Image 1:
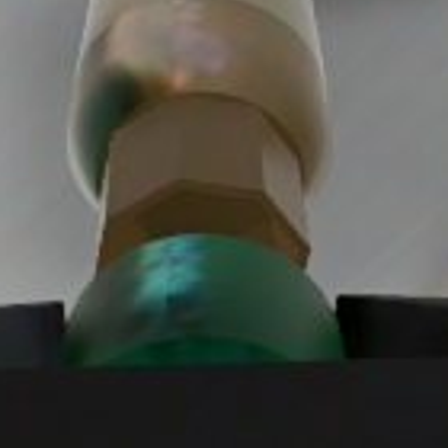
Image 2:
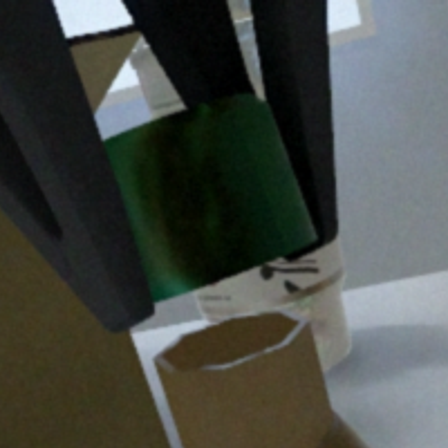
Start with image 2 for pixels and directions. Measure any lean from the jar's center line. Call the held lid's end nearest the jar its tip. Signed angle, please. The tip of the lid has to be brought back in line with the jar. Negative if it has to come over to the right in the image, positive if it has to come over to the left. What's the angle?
4°
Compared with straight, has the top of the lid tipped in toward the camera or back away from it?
It has tipped 9 degrees back away from the camera.
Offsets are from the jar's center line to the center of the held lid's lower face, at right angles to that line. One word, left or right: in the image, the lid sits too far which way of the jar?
right
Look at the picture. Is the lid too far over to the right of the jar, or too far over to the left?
right
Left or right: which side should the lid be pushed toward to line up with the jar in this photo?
left
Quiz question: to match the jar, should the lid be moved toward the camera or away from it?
Away from it
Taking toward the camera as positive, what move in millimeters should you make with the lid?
-3.2 mm
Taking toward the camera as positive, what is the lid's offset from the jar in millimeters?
3.2 mm
